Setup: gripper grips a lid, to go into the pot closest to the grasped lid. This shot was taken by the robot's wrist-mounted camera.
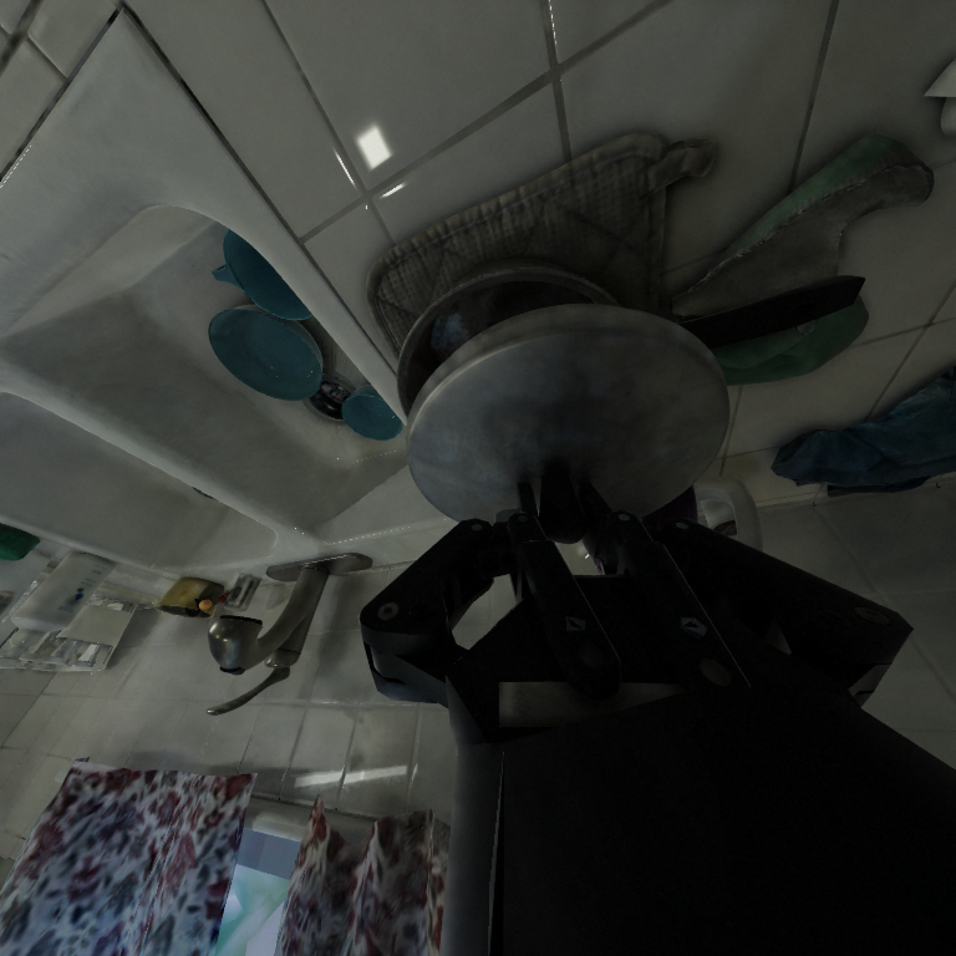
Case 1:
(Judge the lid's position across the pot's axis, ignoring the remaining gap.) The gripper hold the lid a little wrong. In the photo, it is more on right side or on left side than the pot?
Right side

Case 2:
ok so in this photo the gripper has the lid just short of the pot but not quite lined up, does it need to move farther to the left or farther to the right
farther to the left

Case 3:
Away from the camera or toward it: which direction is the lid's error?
Toward the camera.
